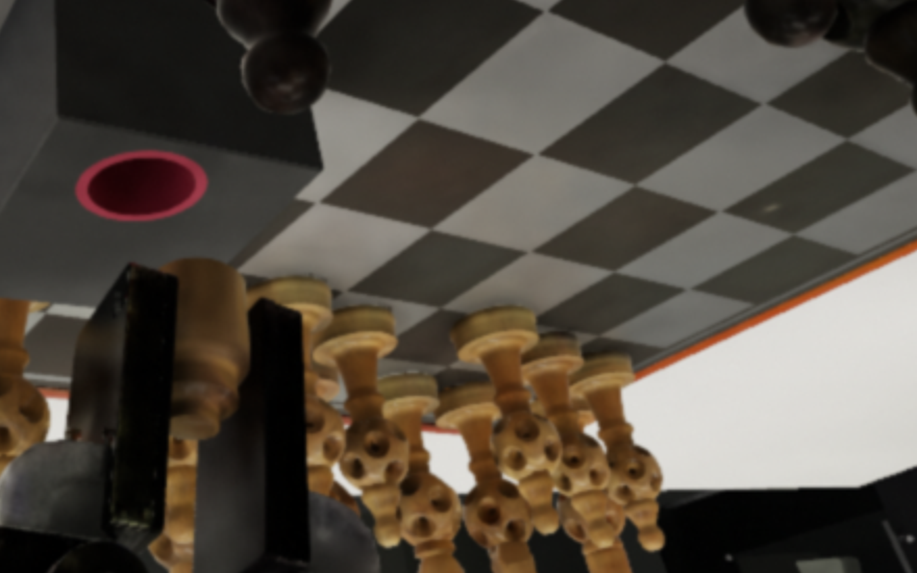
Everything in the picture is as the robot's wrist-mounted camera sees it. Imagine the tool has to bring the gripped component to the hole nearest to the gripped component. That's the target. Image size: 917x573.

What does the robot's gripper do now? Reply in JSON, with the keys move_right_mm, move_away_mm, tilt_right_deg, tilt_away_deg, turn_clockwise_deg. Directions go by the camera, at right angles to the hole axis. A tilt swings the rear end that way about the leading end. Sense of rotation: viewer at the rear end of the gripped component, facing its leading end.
{"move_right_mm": -7.1, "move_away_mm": -0.3, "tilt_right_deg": 8, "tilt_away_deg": 8, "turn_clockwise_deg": 0}
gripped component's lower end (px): (197, 283)
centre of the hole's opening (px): (142, 187)
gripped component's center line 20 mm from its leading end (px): (192, 405)
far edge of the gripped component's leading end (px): (198, 309)
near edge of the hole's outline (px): (138, 158)
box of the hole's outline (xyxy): [87, 157, 195, 215]
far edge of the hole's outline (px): (145, 214)
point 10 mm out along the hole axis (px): (146, 242)
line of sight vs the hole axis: 57.9 degrees
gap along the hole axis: 17.6 mm
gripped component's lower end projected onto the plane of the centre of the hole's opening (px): (187, 184)
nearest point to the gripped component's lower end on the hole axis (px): (150, 287)
